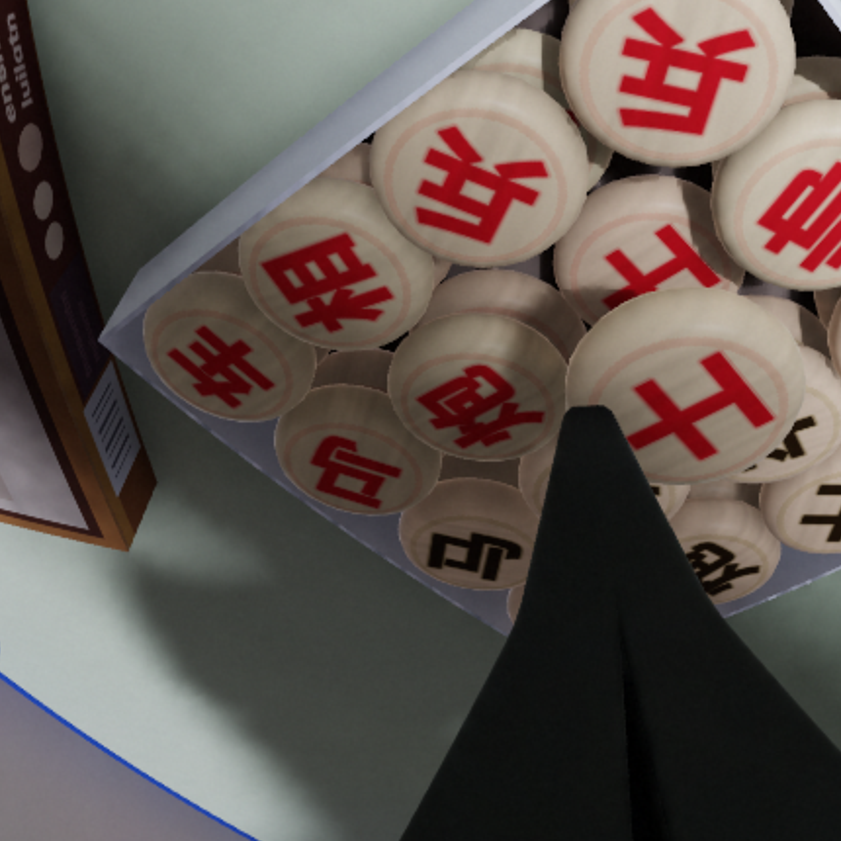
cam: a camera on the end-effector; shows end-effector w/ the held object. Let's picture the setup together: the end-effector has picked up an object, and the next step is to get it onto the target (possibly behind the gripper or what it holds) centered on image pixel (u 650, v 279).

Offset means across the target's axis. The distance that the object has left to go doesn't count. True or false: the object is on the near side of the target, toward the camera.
True

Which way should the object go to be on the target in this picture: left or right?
left

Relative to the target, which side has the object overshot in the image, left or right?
Right

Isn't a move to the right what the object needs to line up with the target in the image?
No

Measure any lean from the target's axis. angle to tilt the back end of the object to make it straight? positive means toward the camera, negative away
-3°

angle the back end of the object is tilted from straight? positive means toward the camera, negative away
+3°

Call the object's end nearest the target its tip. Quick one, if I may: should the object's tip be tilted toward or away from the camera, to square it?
Toward
